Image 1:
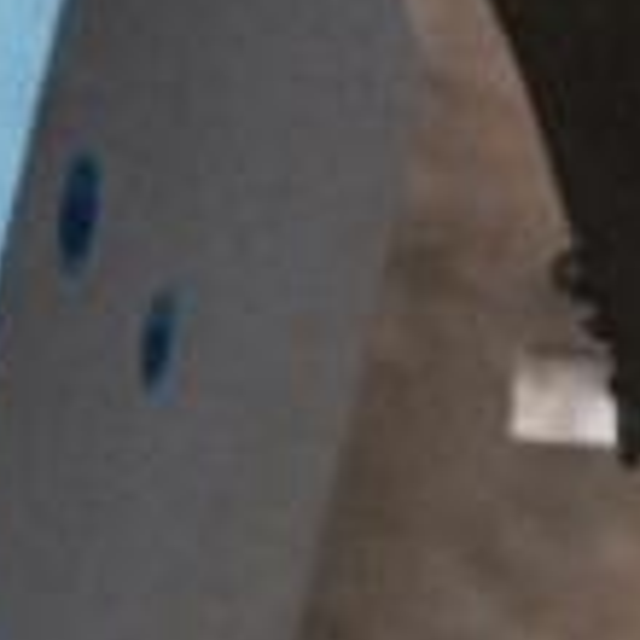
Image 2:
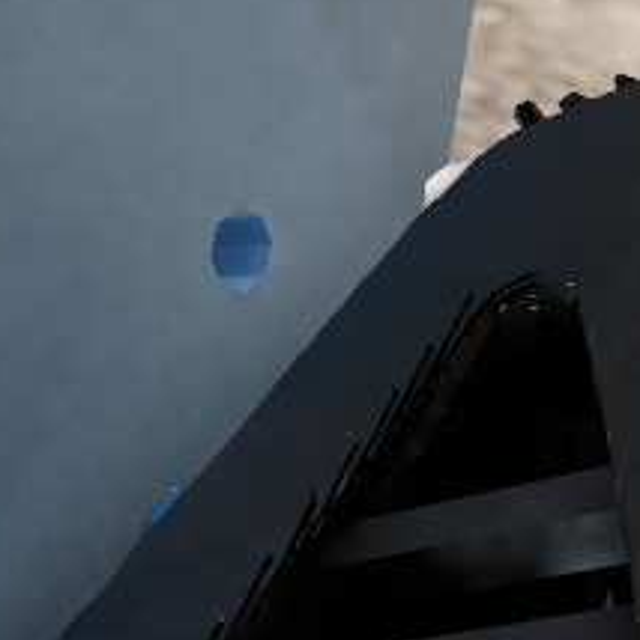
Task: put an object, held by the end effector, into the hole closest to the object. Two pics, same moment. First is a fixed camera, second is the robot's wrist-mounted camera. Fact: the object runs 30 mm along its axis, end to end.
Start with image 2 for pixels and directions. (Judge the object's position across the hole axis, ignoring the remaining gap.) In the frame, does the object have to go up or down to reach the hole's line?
It has to go down in the frame.

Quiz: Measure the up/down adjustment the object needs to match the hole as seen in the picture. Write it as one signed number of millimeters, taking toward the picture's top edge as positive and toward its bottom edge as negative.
-2.1 mm

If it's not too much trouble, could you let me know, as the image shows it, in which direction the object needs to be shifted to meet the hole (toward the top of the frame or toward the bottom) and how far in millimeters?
Toward the bottom of the frame, 2.1 mm

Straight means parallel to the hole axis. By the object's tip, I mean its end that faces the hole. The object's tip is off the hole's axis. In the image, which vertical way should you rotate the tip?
Up

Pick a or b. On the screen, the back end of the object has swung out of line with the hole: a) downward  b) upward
b

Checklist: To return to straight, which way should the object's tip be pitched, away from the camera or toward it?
The tip should be pitched 6° toward the camera.

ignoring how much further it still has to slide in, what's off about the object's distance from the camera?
it's too close
